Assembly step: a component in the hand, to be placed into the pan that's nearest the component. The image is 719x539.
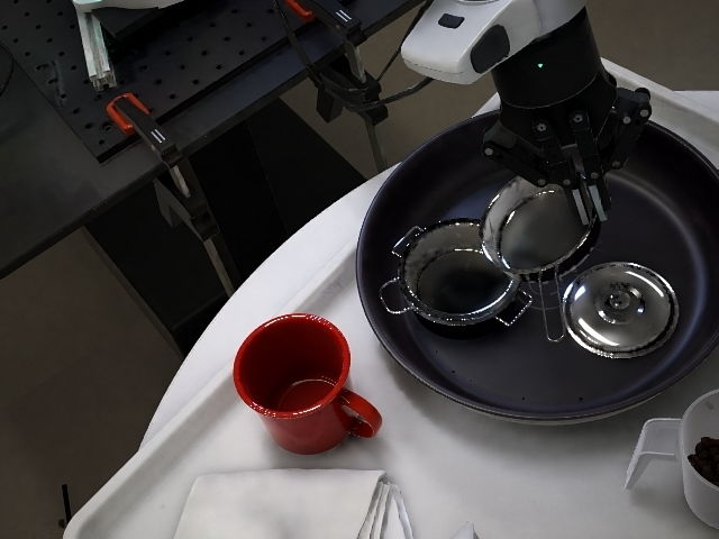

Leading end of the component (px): (548, 235)
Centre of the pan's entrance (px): (546, 245)
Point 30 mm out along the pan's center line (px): (544, 223)
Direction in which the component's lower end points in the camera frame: [0.49, 0.50, 0.71]
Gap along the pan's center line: 18.0 mm
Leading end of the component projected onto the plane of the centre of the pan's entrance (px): (548, 248)

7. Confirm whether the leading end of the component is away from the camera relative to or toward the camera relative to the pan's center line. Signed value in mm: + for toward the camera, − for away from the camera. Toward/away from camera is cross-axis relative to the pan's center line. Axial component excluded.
2.4

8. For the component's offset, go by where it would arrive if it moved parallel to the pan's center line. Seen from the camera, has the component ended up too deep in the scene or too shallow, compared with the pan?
Too shallow

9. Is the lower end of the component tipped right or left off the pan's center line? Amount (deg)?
Right, 20°

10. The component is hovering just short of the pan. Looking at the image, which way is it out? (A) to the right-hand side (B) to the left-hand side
A
